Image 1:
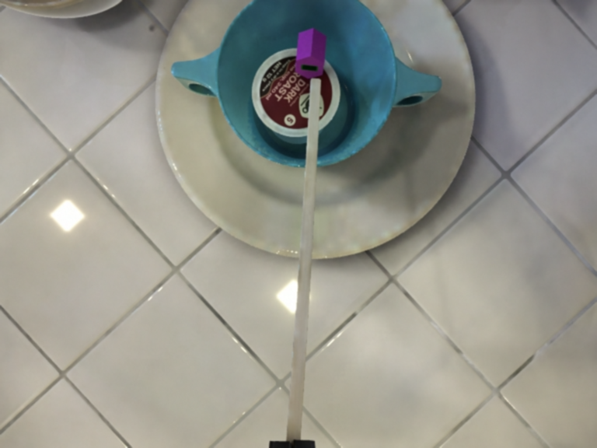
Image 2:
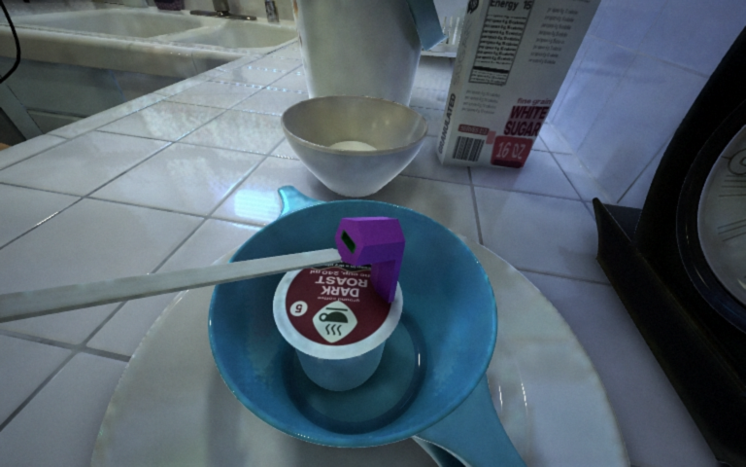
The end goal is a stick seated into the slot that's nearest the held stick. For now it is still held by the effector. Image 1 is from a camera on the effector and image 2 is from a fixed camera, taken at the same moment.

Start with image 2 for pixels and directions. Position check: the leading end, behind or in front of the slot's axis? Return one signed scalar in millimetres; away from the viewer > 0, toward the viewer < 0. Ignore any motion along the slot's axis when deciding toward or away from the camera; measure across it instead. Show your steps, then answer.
Image 2: leading end at [337, 255], slot at [348, 241]
Image 1: leading end at [315, 79], slot at [309, 67]
Let g be the gap along the axis, d the offset away from image 2's camera, and s the offset downward in image 2
s ≈ 3.5 mm
In image 2 it looks 3.2 mm out along the axis: 0.83 g + 0.56 d - 0.01 s = 3.2
In image 1 it looks 3.5 mm across the axis (right is positive): -0.74 d + 0.68 s = 3.5
Solving: g = 4.9 mm, d = -1.5 mm
Answer: -1.5

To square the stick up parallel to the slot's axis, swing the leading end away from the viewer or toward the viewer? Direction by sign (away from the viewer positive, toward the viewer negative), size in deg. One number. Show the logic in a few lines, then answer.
If it were straight, the stick would be seen about 58° from end-on
It's seen about 58° from end-on
Its rear end leans 58 - 58 = 0°
Answer: 0

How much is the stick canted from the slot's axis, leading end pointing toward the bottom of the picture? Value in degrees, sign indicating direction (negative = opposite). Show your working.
Leading end at [337, 255]
50 mm back along its center line: [80, 293]
If it were straight, that would be at [80, 288]
The difference has a component of 5.5 px toward the bottom of the picture
At about 6.09 px/mm, that's 5.5 / 6.09 = 0.9 mm
Its rear end leans asin(0.9 / 50) = 1° that way, so its leading end points toward the top of the picture
Answer: -1
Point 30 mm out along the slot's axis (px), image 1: [304, 122]
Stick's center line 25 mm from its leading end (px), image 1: [312, 125]
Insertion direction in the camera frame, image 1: [0.08, -0.94, 0.33]
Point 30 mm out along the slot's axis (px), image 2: [238, 252]
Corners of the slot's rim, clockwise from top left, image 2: [344, 231], [355, 245], [352, 252], [341, 238]
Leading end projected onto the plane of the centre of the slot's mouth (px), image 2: [352, 253]
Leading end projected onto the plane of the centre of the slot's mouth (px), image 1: [316, 70]
